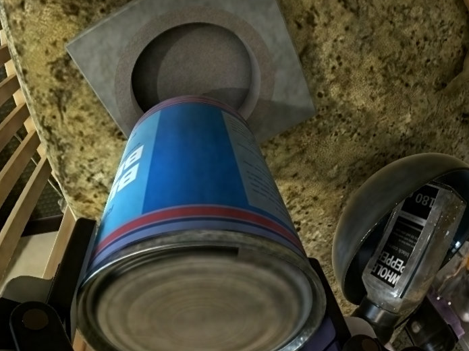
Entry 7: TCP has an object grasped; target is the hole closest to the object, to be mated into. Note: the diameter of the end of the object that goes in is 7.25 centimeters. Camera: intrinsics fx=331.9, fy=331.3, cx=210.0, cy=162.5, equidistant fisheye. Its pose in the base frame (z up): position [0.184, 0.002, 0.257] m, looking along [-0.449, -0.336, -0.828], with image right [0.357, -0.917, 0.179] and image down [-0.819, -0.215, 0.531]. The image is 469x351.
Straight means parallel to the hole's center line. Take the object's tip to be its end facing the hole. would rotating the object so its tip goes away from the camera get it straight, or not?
no

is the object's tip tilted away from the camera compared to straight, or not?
yes

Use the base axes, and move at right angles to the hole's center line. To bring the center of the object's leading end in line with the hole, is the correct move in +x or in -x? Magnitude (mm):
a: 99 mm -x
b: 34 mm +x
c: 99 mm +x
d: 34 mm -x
b

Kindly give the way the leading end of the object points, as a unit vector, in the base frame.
[-0.03, -0.13, -0.99]

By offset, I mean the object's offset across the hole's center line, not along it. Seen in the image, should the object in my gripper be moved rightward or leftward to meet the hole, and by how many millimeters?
Rightward, 15 mm

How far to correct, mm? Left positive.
-15 mm

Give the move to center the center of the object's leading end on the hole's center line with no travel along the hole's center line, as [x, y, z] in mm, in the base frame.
[34.3, 6.9, 0.0]

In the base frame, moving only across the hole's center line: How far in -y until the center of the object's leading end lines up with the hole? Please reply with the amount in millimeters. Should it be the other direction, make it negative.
-7

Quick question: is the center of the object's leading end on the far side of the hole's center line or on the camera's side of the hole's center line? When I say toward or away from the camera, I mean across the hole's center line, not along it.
Far side

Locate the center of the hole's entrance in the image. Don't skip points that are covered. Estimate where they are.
(197, 87)

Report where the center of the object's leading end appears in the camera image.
(191, 155)

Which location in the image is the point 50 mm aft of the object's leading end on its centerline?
(194, 207)

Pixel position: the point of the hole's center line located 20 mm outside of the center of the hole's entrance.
(202, 100)

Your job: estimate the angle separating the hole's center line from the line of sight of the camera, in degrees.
21 deg

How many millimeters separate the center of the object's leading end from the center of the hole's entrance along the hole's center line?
15 mm

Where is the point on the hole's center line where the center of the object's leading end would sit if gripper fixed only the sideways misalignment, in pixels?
(201, 97)

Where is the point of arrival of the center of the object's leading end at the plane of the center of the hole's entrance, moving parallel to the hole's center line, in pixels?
(188, 142)
